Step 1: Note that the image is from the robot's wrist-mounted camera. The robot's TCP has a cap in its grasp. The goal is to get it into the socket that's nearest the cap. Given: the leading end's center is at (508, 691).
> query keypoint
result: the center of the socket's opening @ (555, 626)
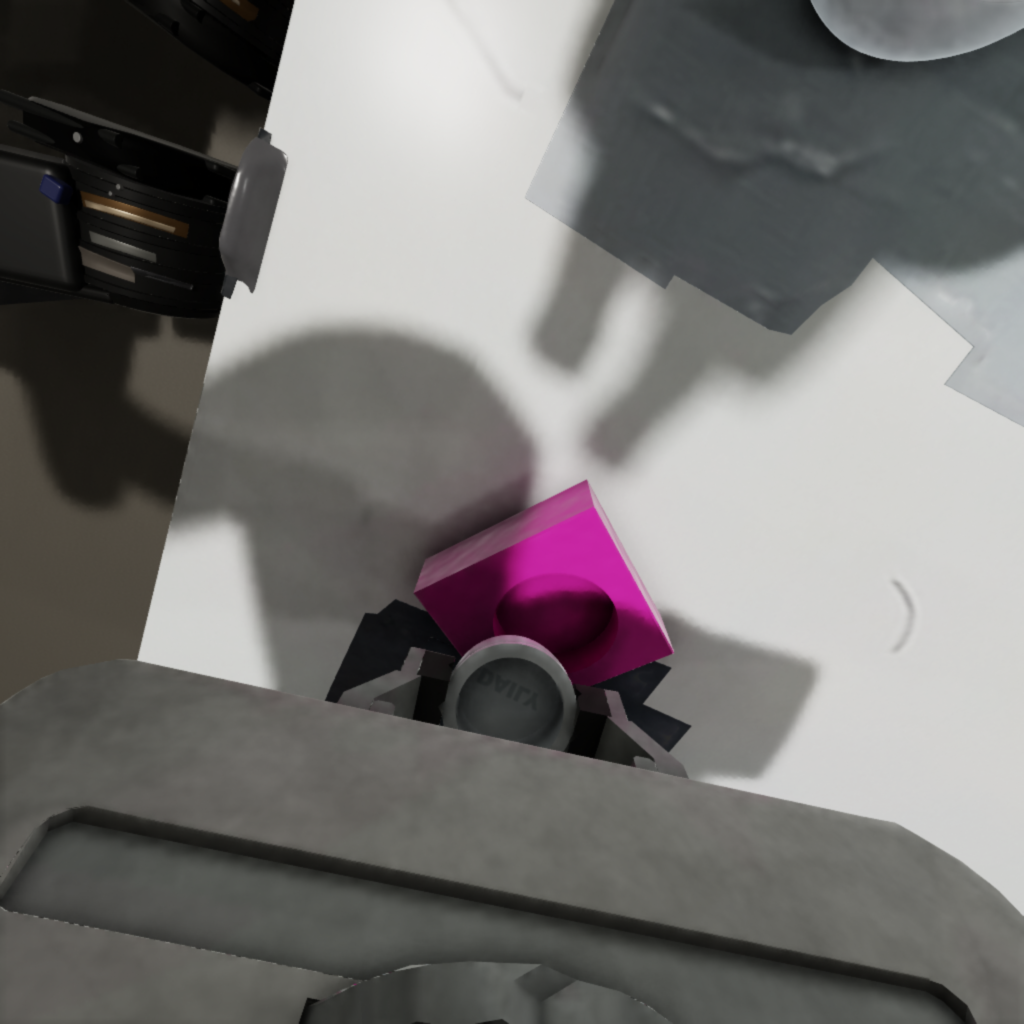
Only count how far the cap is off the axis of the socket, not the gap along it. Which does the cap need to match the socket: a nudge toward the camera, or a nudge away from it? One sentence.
It needs a nudge toward the camera.

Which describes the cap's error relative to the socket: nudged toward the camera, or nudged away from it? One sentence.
It's nudged away from the camera.

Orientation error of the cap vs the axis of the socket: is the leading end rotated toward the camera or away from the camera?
away

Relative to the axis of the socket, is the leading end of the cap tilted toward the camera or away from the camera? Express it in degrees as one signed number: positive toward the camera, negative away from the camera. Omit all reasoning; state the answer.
-27

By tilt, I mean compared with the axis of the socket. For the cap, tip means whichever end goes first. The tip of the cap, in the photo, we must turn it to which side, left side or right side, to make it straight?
right

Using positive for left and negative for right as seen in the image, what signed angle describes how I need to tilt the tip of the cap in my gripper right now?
-4°
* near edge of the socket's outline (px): (556, 572)
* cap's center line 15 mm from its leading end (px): (509, 707)
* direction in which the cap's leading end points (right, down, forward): [-0.04, 0.02, 1.00]
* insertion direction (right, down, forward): [0.03, -0.43, 0.90]
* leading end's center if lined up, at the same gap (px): (557, 653)
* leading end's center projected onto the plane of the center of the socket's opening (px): (509, 662)
